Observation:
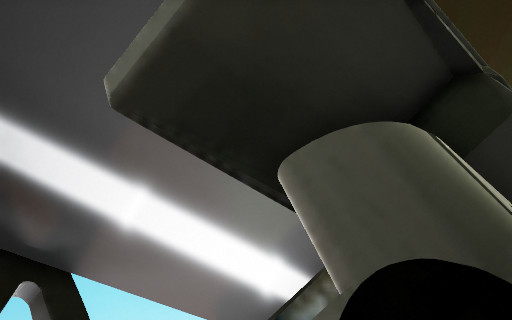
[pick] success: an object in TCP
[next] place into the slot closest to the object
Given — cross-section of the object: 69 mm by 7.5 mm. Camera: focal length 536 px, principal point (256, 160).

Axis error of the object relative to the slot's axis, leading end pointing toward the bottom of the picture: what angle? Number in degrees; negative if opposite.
2.2

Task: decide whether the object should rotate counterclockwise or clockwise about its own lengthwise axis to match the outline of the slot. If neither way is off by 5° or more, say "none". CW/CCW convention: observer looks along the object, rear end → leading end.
none

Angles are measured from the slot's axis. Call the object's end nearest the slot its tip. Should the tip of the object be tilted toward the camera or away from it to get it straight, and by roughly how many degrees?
Away from the camera, 3.5°

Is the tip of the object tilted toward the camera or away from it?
toward

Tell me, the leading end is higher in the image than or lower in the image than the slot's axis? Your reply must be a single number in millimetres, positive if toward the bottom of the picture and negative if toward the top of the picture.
0.1
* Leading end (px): (323, 256)
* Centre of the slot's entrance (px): (323, 255)
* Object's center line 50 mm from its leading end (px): (194, 189)
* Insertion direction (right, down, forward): [0.69, 0.39, 0.62]

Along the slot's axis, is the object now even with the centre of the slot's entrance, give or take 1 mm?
Yes
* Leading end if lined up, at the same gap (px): (322, 255)
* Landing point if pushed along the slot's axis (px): (323, 256)
